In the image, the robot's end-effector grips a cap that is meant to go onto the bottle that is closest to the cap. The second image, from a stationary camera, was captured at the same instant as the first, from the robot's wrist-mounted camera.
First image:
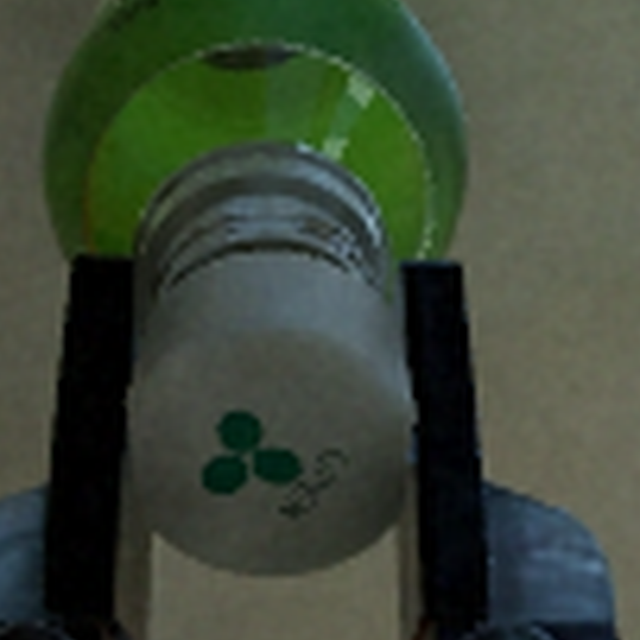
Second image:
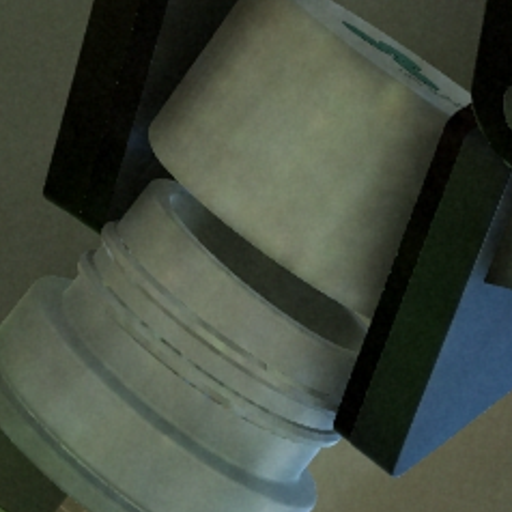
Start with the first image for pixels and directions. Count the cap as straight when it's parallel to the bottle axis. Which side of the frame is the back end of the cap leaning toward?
Left
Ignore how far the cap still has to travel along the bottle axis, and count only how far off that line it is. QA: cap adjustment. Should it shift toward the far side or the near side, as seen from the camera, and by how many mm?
Near side, 2 mm
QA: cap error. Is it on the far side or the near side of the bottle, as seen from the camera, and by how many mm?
Far side, 2 mm
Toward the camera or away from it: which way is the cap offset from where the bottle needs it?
Away
